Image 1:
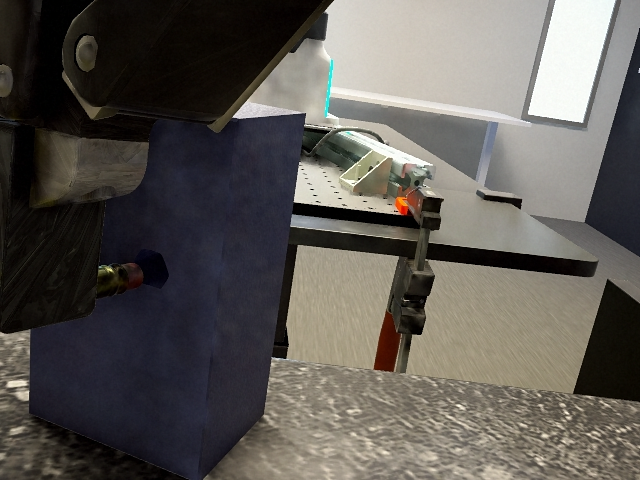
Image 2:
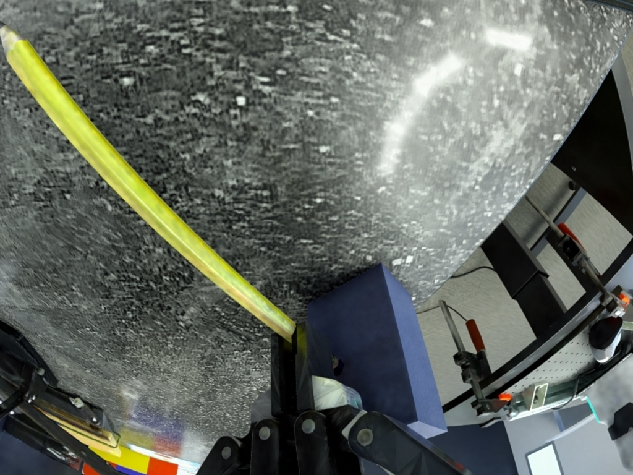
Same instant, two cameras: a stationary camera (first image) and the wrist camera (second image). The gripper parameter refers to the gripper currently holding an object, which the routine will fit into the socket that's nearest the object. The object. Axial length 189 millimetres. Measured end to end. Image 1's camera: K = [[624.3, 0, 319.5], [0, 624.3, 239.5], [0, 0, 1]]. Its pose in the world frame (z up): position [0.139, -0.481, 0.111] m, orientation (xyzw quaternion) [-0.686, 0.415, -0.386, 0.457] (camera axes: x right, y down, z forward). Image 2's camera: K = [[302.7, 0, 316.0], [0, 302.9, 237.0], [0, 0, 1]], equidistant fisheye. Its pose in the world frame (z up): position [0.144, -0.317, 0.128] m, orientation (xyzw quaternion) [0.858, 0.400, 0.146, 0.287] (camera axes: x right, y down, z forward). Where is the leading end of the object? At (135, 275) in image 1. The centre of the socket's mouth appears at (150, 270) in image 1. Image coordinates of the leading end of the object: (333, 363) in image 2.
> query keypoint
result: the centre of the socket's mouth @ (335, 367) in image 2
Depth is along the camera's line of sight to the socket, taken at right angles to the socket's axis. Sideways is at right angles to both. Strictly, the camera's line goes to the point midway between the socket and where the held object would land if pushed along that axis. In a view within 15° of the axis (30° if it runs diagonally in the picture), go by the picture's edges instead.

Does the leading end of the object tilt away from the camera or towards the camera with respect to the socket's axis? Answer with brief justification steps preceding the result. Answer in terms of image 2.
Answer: If it were straight, the object would be seen about 44° from end-on
It's seen about 35° from end-on
Its back end leans 44 - 35 = 9° towards the camera, so its leading end points away from the camera
Final answer: away

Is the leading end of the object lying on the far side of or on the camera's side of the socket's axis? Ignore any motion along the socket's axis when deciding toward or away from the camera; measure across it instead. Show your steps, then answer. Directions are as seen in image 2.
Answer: Image 2: leading end at (333, 363), socket at (335, 367)
Image 1: leading end at (135, 275), socket at (150, 270)
Let g be the gap along the axis, d the offset away from image 2's camera, and s the offset downward in image 2
s ≈ -1.5 mm
In image 2 it looks 2.1 mm out along the axis: 0.69 g + 0.73 d = 2.1
In image 1 it looks -0.3 mm across the axis (down is positive): 0.97 d - 0.23 s = -0.3
Solving: g = 3.7 mm, d = -0.7 mm
Final answer: camera's side
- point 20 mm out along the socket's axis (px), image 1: (93, 294)
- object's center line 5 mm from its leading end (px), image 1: (119, 278)
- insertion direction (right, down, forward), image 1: [0.36, -0.22, 0.91]
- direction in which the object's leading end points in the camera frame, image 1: [0.50, -0.11, 0.86]
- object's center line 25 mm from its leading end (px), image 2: (307, 344)
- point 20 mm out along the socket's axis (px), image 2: (310, 353)
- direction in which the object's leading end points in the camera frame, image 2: [0.49, 0.64, 0.59]
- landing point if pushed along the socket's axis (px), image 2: (337, 365)
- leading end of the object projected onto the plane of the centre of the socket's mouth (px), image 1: (145, 271)
